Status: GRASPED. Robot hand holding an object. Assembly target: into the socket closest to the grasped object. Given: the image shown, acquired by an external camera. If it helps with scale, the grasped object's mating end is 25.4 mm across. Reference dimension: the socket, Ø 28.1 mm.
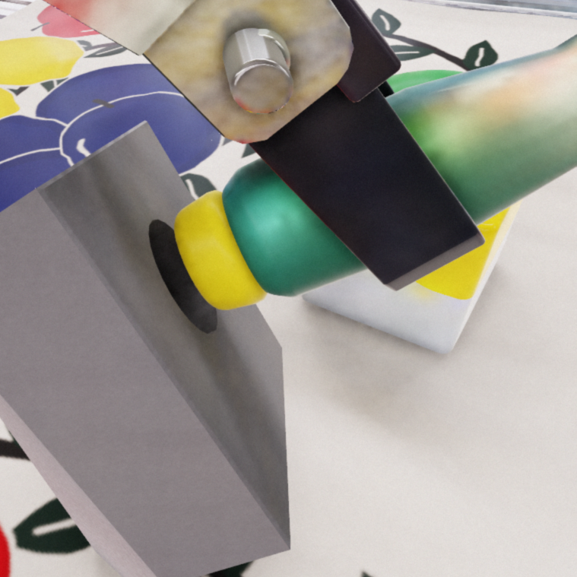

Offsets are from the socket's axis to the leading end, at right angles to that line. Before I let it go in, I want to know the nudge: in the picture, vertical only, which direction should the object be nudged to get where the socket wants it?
Down

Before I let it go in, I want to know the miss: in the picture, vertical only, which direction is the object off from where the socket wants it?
Up

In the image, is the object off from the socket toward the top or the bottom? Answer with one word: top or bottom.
top

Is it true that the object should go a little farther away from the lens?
Yes

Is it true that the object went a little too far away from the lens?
No

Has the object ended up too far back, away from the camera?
No

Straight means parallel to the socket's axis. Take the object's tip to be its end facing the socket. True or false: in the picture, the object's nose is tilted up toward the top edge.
True

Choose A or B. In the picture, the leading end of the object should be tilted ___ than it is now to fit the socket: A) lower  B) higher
A

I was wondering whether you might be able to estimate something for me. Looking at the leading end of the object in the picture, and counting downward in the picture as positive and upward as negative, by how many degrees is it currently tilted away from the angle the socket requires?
-3°
